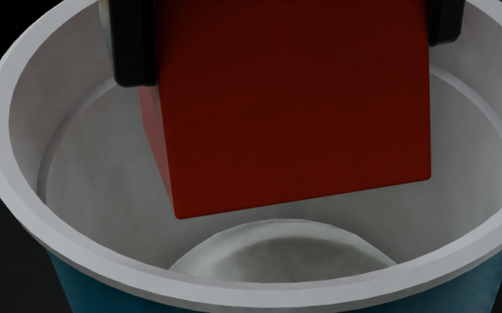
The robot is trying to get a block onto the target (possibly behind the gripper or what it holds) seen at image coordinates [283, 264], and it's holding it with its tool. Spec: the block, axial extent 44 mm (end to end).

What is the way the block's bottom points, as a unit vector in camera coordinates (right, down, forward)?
[0.06, 0.88, 0.48]

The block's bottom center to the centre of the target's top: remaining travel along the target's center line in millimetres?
26 mm

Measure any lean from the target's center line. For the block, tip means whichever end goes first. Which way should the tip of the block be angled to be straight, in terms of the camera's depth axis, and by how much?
Away from the camera, 17°

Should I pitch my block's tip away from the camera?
Yes.

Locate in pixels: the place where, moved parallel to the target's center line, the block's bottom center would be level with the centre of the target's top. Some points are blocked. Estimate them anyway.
x=281, y=258

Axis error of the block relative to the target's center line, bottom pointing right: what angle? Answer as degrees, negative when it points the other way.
3

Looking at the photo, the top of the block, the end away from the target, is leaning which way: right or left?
left

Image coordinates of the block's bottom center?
x=278, y=153

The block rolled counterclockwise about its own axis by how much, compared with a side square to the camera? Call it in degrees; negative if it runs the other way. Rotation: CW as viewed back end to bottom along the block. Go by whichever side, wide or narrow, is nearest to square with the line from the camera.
11

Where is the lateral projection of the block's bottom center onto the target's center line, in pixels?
x=280, y=159

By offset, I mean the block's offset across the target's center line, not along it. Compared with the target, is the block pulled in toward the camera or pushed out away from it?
Pushed out

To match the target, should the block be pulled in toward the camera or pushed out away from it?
Pulled in

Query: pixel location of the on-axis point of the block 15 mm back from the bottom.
x=272, y=74
